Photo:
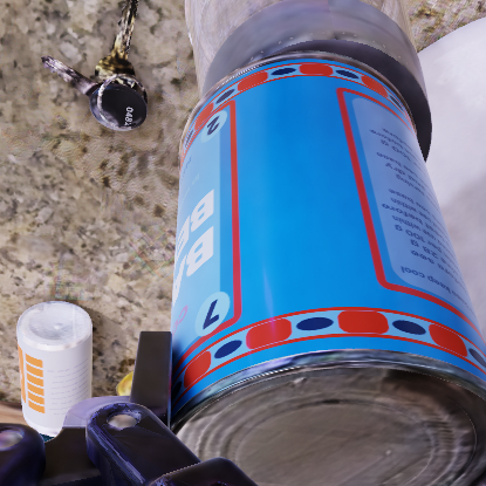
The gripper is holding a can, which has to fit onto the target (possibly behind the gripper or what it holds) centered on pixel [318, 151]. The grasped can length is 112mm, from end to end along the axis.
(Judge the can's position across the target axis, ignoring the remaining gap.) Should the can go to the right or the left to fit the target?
It should go to the right.
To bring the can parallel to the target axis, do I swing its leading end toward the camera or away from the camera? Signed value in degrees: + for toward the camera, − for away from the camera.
-6
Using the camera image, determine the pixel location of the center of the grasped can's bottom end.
(295,160)
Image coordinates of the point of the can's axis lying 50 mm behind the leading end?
(309,269)
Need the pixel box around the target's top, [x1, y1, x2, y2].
[208, 40, 432, 241]
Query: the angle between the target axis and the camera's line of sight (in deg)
29 degrees
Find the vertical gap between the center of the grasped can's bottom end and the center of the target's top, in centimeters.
0.5 cm
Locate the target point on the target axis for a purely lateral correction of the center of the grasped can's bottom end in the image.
(319,158)
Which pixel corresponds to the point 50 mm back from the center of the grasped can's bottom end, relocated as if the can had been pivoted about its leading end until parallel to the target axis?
(307,254)
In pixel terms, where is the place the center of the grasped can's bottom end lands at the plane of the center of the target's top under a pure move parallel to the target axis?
(294,153)
